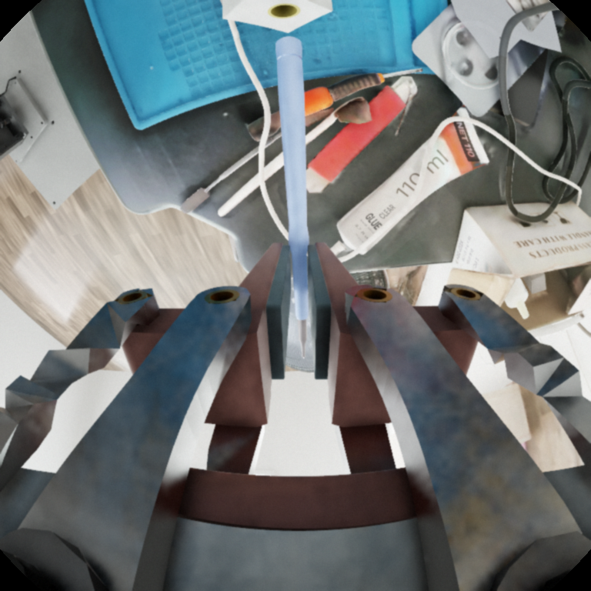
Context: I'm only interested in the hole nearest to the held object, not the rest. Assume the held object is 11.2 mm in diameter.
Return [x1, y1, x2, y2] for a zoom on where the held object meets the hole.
[200, 0, 360, 160]
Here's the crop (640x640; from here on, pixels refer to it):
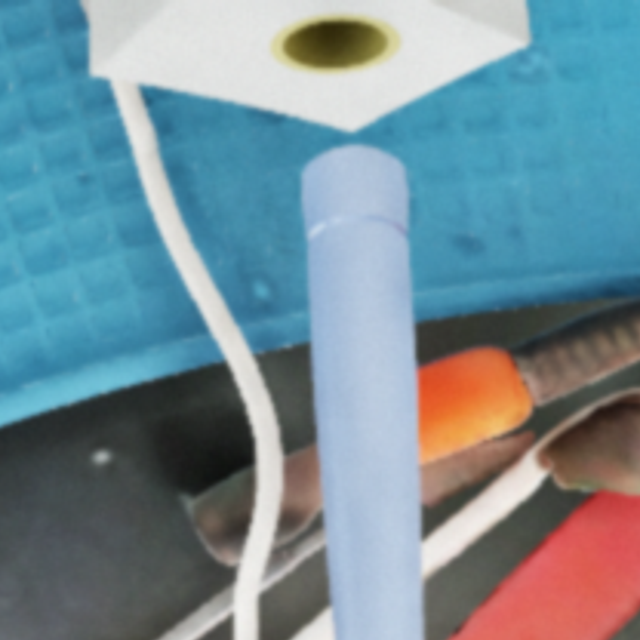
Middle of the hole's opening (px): (335, 45)
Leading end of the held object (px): (353, 165)
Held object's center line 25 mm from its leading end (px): (363, 349)
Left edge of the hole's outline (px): (282, 49)
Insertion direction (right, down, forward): [-0.06, -0.89, -0.45]
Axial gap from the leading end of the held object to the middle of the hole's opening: 20.2 mm
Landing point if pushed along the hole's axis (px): (343, 31)
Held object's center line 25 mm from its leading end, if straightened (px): (365, 360)

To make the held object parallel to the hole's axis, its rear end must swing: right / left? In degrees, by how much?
0°

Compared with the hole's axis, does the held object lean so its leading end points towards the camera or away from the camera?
Away

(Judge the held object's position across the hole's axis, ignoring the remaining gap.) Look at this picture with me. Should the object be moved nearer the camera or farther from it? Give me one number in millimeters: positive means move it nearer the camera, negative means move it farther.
-3.2 mm

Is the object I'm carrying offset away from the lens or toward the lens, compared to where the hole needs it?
It's offset toward the lens.

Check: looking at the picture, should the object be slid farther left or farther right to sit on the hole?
Farther left

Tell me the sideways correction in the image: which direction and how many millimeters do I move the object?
Left, 1.0 mm
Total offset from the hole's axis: 3.4 mm
